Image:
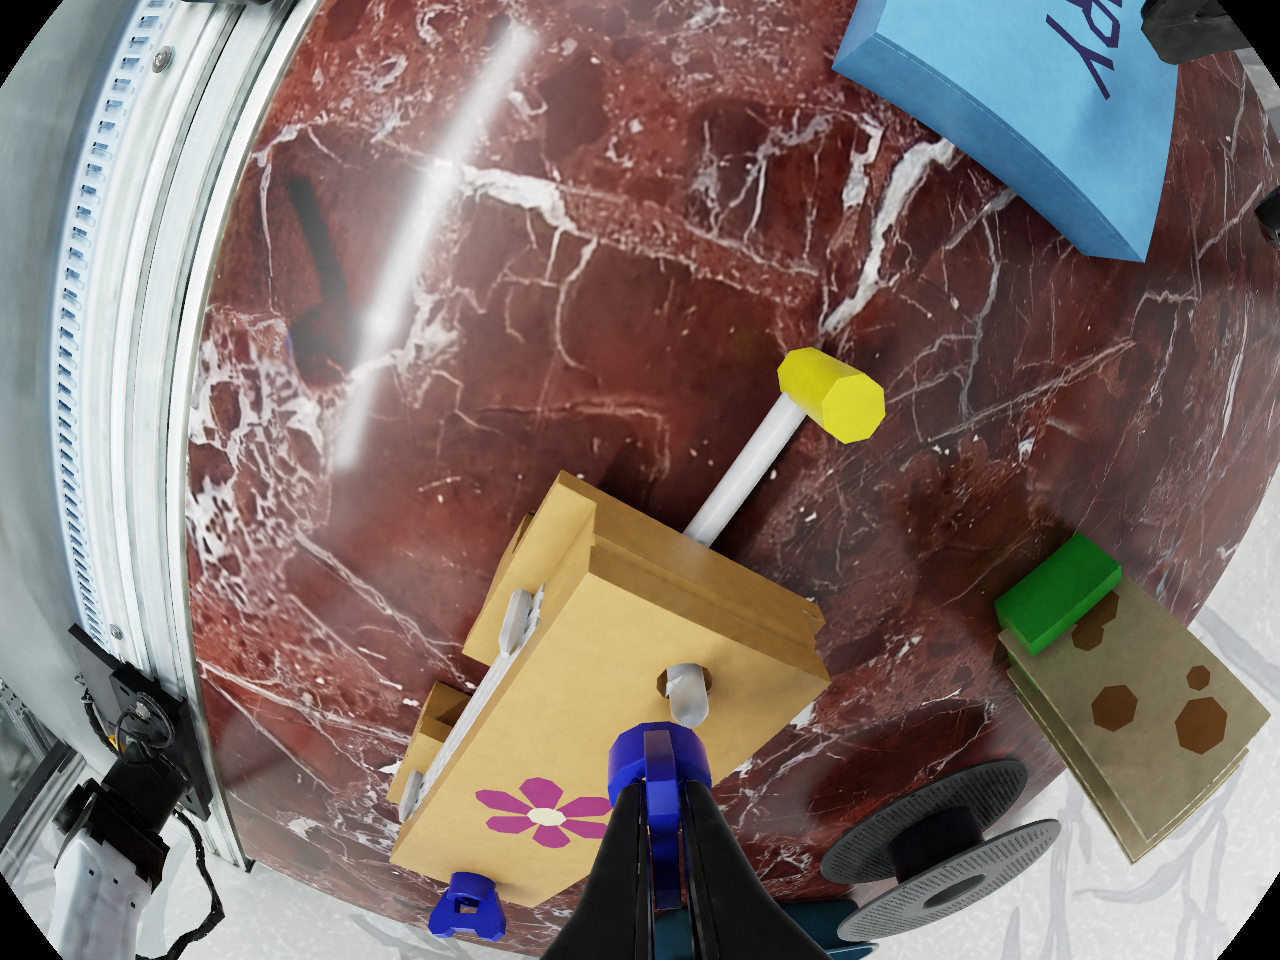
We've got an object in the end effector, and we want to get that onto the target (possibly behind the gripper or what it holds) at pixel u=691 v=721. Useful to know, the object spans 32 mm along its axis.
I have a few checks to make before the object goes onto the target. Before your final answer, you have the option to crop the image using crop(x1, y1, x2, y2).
crop(500, 690, 740, 930)
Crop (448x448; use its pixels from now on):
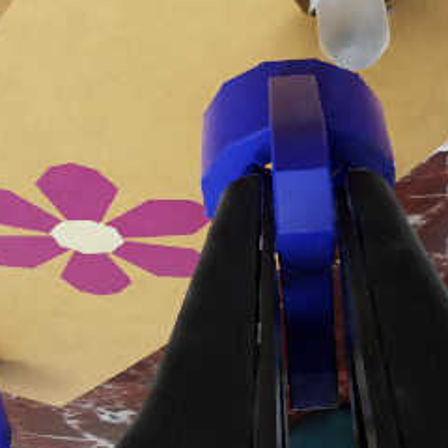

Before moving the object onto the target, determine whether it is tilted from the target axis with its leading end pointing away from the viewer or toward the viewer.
away

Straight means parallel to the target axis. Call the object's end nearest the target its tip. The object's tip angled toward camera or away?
away

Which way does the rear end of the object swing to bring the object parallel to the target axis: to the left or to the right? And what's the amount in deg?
1.2° left

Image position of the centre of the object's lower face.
[293, 124]

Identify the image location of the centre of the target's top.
[357, 58]

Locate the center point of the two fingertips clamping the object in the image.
[301, 212]

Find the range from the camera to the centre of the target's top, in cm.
12.7 cm

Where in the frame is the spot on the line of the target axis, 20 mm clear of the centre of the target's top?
[374, 187]

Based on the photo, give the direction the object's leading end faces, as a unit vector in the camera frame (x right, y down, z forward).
[-0.02, -0.18, 0.98]

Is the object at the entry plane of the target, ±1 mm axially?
no

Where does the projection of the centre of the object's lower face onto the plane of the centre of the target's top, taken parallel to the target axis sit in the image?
[289, 61]

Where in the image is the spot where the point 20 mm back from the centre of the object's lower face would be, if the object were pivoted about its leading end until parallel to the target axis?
[302, 266]
